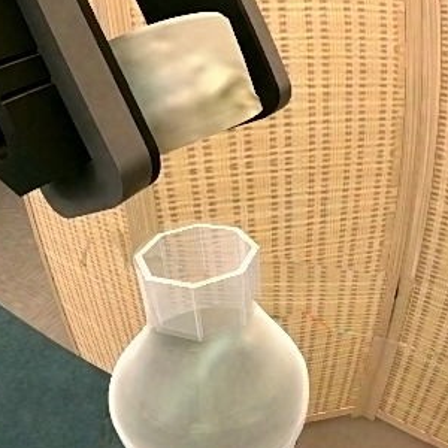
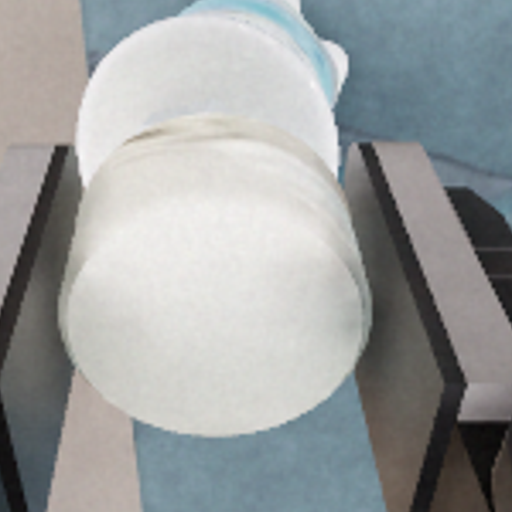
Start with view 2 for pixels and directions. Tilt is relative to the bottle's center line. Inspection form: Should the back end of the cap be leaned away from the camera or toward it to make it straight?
The back end should be leaned 11.9° toward the camera.
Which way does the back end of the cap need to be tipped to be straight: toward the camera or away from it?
The back end needs to be tipped toward the camera.
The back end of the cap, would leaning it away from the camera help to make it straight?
No
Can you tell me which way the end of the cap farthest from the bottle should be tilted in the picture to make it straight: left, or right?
Left
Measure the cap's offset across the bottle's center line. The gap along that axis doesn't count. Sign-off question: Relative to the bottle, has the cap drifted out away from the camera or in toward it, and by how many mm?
In toward the camera, 3 mm
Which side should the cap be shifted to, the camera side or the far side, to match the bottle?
The far side, 3 mm.
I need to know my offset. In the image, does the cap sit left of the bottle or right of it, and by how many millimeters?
Right of it, 4 mm
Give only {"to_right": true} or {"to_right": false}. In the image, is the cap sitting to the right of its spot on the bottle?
{"to_right": true}
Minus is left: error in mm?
4 mm
